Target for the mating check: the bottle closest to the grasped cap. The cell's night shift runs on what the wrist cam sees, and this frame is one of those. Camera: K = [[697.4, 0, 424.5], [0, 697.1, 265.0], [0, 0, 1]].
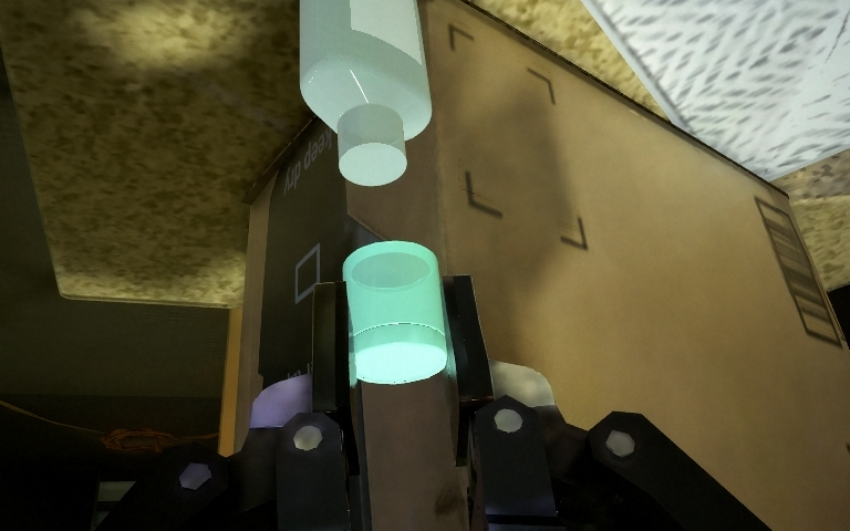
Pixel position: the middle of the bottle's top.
x=373, y=165

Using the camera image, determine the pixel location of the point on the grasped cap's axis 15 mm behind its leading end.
x=394, y=322

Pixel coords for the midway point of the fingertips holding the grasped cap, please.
x=392, y=310

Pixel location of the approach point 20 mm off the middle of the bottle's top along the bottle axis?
x=377, y=229

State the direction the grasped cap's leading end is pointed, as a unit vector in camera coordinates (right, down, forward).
[-0.09, -0.85, 0.51]

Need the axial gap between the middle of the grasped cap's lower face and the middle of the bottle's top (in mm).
30 mm

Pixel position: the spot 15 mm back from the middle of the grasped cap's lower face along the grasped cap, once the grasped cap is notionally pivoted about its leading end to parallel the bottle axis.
x=394, y=322

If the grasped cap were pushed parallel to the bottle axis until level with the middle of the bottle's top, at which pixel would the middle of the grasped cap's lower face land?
x=382, y=165

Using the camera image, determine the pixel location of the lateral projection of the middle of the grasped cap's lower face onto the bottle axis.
x=380, y=265

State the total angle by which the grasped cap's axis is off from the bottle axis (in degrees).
0°
